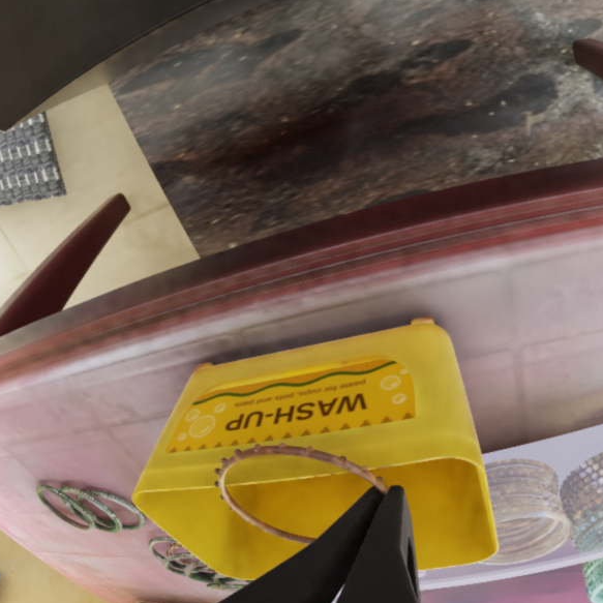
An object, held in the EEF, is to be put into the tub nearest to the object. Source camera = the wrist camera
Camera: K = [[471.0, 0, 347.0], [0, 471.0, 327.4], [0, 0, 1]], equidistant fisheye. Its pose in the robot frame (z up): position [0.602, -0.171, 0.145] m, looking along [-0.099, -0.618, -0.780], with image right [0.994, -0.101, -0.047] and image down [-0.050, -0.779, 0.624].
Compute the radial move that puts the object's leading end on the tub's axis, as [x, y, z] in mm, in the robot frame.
[-1.8, -34.6, 0.0]

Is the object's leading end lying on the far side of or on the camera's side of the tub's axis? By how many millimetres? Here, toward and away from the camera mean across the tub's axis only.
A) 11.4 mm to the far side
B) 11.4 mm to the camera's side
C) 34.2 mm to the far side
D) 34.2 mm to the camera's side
D

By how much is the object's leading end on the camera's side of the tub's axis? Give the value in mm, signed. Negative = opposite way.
+34.2

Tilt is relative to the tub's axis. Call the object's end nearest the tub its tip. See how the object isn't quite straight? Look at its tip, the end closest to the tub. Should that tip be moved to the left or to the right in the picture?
Left

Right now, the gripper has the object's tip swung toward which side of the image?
Right

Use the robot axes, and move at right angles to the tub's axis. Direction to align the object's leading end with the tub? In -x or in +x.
-x

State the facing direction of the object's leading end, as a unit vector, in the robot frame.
[0.10, -0.02, -0.99]

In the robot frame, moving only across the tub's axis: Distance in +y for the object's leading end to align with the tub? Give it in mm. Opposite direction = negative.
-34.6

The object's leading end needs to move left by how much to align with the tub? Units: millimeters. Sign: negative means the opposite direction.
-5.3

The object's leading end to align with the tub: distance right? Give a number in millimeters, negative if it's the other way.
+5.3
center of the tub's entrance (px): [318, 537]
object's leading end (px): [306, 499]
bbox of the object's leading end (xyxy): [216, 440, 401, 542]
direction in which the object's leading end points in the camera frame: [0.15, -0.61, 0.78]
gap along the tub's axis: 4.0 mm
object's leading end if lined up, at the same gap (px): [318, 546]
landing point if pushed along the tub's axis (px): [307, 488]
